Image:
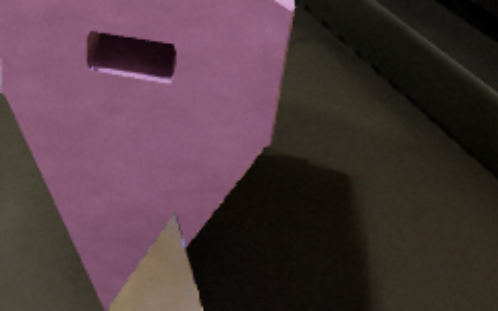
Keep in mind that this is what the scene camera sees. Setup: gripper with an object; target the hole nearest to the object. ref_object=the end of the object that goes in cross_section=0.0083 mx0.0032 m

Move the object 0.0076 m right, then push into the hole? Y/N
No. That move goes the wrong way. Swing the object's rear end 6.3° farther from the camera, pivoting on its leading end. Shift the object 0.0076 m left. Then guide it straight in.
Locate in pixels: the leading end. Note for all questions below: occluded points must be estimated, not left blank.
(173, 220)
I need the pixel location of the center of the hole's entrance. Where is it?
(130, 57)
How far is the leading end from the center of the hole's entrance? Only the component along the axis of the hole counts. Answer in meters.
0.0227 m
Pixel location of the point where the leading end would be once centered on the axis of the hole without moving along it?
(98, 194)
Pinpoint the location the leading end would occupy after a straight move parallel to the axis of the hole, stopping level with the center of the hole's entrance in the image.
(188, 74)
